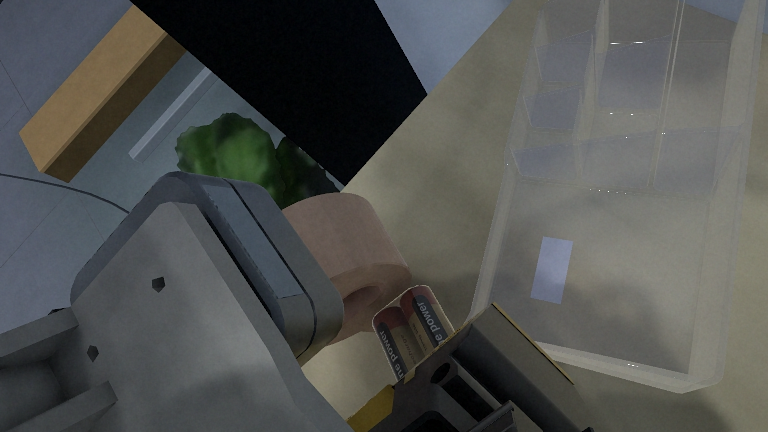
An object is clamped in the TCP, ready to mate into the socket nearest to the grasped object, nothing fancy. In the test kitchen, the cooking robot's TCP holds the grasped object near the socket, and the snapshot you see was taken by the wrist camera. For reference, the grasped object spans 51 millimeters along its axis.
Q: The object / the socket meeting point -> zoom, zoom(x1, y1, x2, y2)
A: zoom(220, 80, 520, 380)
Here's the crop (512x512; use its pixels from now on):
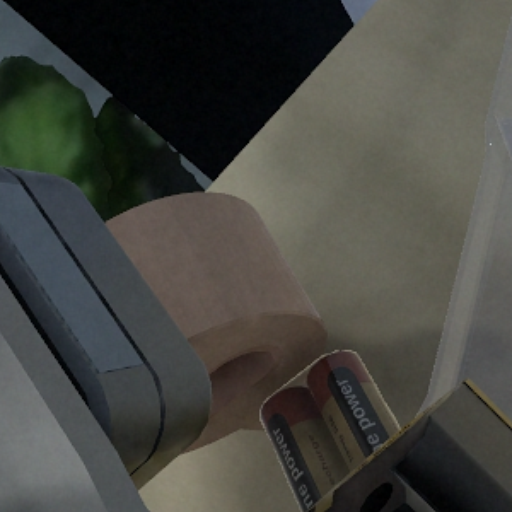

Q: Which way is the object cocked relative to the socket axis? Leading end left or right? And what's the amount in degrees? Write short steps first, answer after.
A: Leading end at (307, 381)
20 mm back along its center line: (342, 450)
If it were straight, that would be at (348, 454)
The difference has a component of 4.3 px left
At about 4.43 px/mm, that's 4.3 / 4.43 = 1.0 mm
Its rear end leans asin(1.0 / 20) = 3° that way, so its leading end points right
Answer: right, 3 degrees

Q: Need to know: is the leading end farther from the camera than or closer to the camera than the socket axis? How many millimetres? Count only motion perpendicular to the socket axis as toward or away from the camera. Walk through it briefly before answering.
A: Leading end at (307, 381), socket at (213, 393)
Gap along the axis ≈ 4.6 mm
Pushed straight in, it lands at (298, 366)
Its miss has a component of 16.6 px farther from the camera
Scale that way ≈ 1.6 px/mm
Offset = 16.6 / 1.6 = 10.4 mm
Answer: farther, 10.4 mm

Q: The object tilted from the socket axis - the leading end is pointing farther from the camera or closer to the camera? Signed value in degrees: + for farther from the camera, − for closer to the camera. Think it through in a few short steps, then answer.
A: Leading end at (307, 381)
20 mm back along its center line: (342, 450)
If it were straight, that would be at (348, 454)
The difference has a component of 4.8 px closer to the camera
At about 1.22 px/mm, that's 4.8 / 1.22 = 3.9 mm
Its rear end leans asin(3.9 / 20) = 11° that way, so its leading end points farther from the camera
Answer: +11

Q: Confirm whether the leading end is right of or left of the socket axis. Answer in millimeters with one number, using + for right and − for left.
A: +20.7
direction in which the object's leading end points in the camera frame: [-0.37, -0.65, 0.66]
